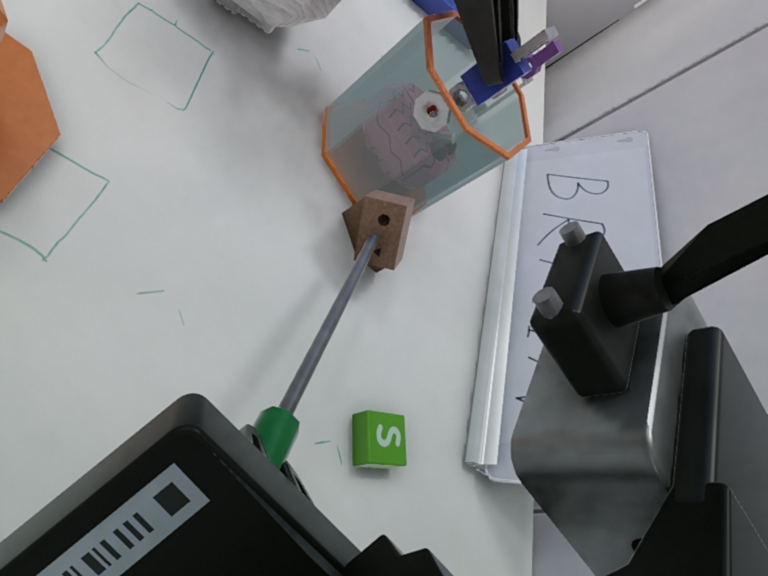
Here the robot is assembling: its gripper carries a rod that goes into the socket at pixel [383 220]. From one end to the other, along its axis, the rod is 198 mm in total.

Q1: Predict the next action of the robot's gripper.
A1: Tilt the rod's back end 15° up in the image, pivoting on its leading end. Move the rod 4.7 mm right and 8.6 mm up in the image. Then push it straight in.
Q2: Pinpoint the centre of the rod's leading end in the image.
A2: (375, 234)
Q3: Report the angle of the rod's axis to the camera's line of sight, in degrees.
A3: 30°
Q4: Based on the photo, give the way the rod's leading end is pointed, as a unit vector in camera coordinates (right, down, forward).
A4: [0.21, -0.52, 0.82]
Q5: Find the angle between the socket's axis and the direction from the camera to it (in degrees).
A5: 16°
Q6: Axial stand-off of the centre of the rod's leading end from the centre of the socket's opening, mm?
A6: 0.6 mm
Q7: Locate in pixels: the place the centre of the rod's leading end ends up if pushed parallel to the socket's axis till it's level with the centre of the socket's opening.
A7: (376, 234)
